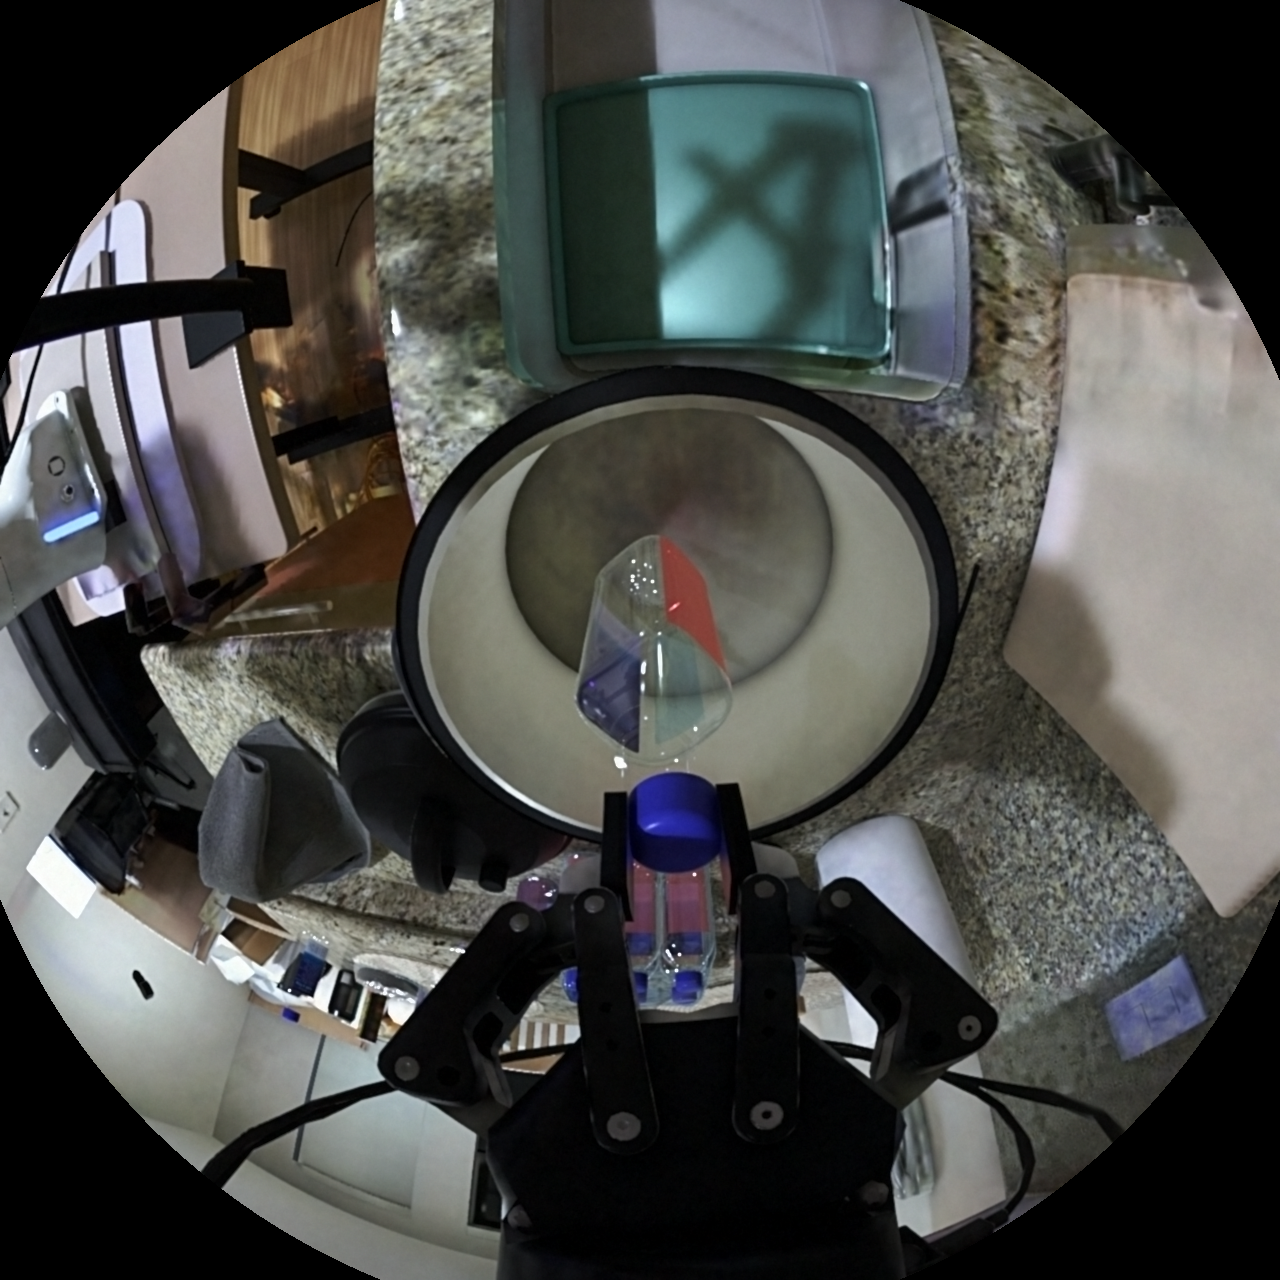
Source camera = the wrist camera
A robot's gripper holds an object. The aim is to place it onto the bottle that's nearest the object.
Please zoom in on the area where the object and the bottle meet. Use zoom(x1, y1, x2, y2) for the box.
zoom(590, 660, 790, 860)
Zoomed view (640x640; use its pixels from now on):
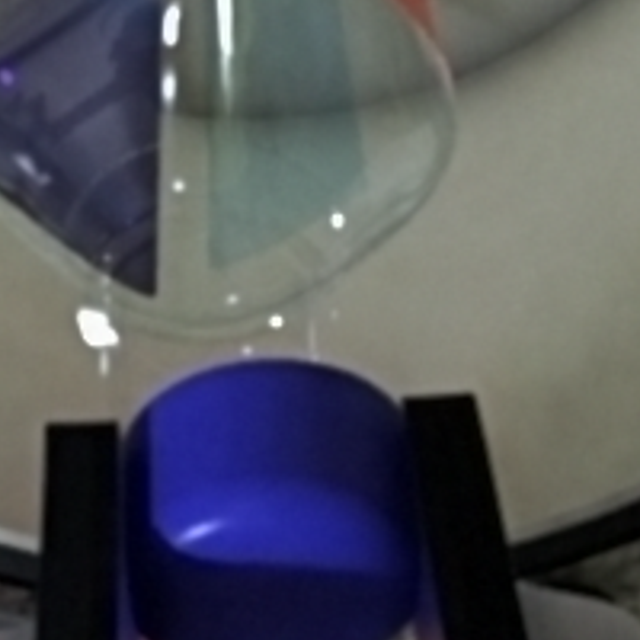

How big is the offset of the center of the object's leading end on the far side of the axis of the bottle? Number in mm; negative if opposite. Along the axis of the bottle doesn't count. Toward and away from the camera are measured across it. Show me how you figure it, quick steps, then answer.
Leading end at (268, 463), bottle at (210, 392)
Gap along the axis ≈ 16.7 mm
Pushed straight on, it lands at (262, 346)
Its miss has a component of 43.7 px towards the camera
Scale that way ≈ 5.67 px/mm
Offset = 43.7 / 5.67 = 7.7 mm
Answer: -7.7

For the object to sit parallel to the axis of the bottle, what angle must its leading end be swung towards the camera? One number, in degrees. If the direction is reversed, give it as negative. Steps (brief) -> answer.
If it were straight, the object would be seen about 53° from end-on
It's seen about 47° from end-on
Its back end leans 53 - 47 = 6° towards the camera, so its leading end points away from the camera
Answer: +6

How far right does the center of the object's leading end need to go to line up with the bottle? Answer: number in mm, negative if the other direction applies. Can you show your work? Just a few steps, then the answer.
Leading end at (268, 463), bottle at (210, 392)
Gap along the axis ≈ 16.7 mm
Pushed straight on, it lands at (262, 346)
Its miss has a component of 52.9 px right
Scale that way ≈ 8.76 px/mm
Offset = 52.9 / 8.76 = 6.0 mm
Answer: -6.0
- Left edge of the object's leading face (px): (119, 468)
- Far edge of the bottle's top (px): (214, 459)
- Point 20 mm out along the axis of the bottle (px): (213, 532)
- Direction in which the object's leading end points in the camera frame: [0.02, -0.46, 0.89]
